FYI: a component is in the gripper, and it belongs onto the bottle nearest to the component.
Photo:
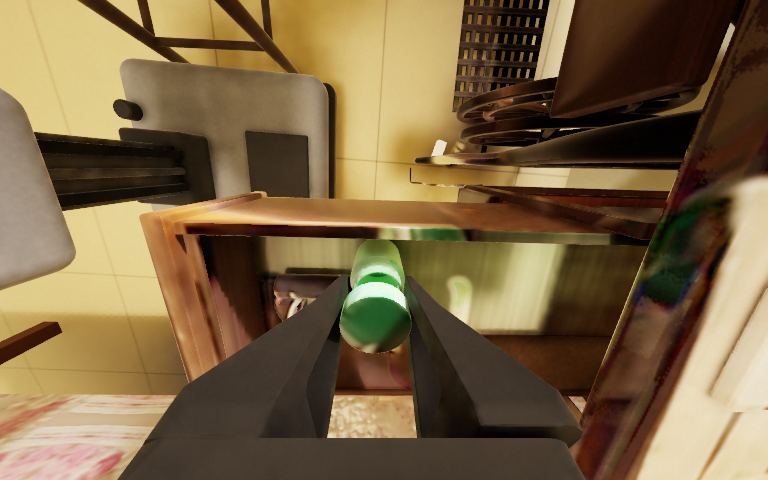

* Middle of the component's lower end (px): (375, 309)
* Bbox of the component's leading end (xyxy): [343, 281, 408, 334]
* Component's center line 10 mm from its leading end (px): (375, 325)
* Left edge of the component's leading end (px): (342, 309)
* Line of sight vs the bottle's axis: 31 deg
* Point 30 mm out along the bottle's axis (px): (376, 337)
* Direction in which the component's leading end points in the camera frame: [-0.03, -0.36, 0.93]
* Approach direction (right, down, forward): [-0.02, -0.31, 0.95]
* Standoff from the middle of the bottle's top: 10 mm
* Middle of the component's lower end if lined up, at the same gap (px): (377, 305)
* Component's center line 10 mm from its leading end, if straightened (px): (375, 324)
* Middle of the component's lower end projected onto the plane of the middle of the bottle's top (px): (376, 297)

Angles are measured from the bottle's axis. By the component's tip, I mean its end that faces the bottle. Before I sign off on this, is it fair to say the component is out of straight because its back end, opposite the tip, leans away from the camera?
Yes

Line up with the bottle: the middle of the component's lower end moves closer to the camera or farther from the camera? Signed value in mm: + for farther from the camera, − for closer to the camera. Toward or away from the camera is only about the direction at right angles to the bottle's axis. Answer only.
-2
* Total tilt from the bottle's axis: 3 deg
